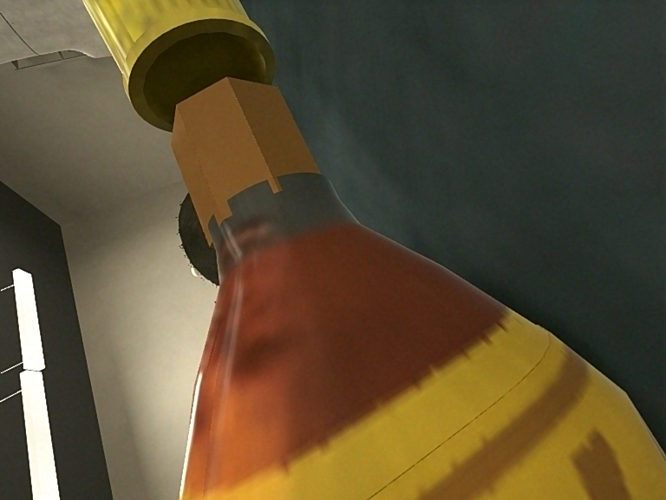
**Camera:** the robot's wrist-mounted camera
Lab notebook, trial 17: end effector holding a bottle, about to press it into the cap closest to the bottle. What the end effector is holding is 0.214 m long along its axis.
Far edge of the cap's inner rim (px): (228, 119)
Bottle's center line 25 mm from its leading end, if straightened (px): (291, 231)
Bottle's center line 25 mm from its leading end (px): (280, 231)
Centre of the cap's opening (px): (210, 88)
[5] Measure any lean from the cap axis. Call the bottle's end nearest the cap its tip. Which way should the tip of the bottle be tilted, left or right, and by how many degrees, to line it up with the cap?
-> Left, 4 degrees
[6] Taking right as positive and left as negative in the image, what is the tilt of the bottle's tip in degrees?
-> 4°
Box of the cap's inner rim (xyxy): [143, 31, 265, 127]
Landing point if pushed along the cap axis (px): (206, 78)
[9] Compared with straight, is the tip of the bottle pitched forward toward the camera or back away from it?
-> The tip is pitched back away from the camera.
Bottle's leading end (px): (235, 130)
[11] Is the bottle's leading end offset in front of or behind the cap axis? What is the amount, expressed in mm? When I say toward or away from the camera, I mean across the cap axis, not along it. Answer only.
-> In front, 3.2 mm
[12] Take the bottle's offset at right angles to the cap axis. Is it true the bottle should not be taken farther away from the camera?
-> No
